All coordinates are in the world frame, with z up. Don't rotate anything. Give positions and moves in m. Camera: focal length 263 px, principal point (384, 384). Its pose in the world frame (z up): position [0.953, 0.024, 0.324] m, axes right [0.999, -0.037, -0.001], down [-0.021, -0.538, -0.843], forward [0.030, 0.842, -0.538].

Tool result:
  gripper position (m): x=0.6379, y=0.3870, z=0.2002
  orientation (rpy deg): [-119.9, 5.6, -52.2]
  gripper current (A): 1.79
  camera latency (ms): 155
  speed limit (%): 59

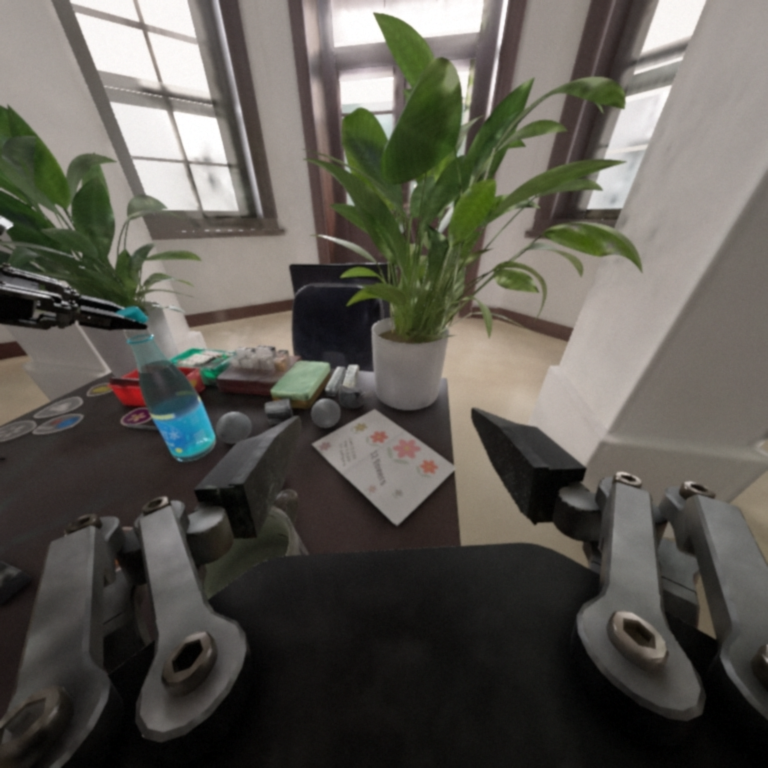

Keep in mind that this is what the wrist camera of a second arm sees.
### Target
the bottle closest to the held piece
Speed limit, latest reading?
59%

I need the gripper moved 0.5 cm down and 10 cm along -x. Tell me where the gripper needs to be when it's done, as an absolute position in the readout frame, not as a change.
x=0.5379, y=0.3870, z=0.1952
